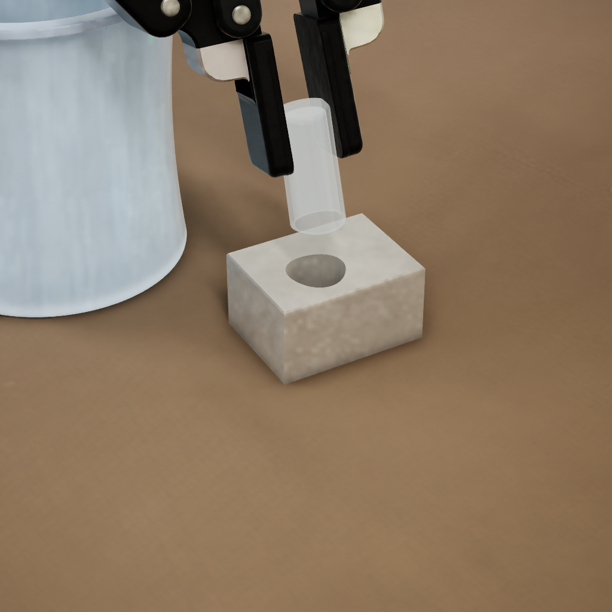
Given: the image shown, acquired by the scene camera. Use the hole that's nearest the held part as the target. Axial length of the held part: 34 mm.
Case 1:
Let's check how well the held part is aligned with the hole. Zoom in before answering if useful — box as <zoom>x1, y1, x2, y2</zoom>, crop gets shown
<zoom>190, 80, 460, 350</zoom>
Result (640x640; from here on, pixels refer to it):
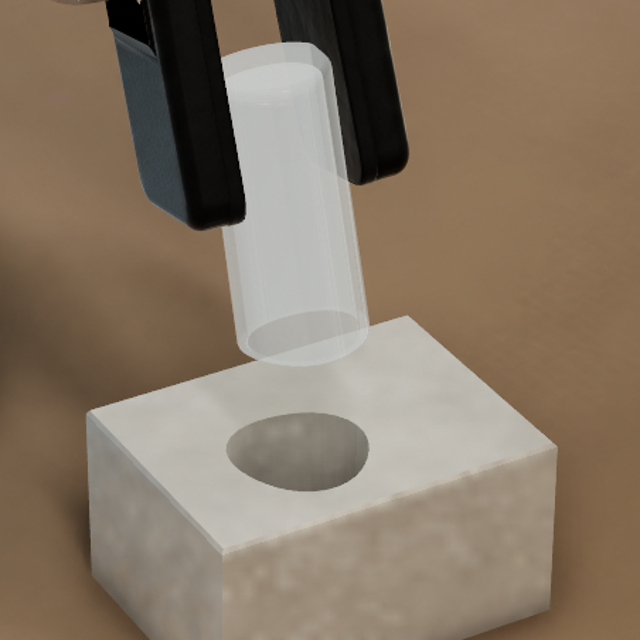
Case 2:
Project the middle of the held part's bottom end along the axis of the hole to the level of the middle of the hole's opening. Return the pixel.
(305, 451)
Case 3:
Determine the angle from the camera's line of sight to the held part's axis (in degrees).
64 degrees
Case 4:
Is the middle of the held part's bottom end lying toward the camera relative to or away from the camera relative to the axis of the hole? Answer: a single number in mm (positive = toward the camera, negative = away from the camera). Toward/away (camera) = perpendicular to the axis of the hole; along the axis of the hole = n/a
+0.1
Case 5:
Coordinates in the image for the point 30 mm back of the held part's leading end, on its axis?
(273, 99)
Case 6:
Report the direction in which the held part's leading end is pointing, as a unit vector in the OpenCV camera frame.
[0.13, 0.87, 0.48]
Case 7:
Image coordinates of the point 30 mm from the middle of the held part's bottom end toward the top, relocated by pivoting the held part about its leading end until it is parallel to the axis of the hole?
(306, 109)
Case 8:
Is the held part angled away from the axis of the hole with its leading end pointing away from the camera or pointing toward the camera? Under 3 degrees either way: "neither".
toward
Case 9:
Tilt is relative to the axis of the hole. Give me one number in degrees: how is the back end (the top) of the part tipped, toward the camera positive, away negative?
-6°
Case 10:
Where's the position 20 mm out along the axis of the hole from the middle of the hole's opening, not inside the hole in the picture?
(300, 307)
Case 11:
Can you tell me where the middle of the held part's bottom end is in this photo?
(306, 336)
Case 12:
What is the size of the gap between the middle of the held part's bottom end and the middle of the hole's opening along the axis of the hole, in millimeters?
16.0 mm
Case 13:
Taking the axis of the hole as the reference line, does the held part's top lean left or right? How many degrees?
left, 7 degrees
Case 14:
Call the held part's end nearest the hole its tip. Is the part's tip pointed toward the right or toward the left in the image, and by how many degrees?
Toward the right, 7°
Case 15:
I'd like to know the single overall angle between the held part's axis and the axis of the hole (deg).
9 degrees
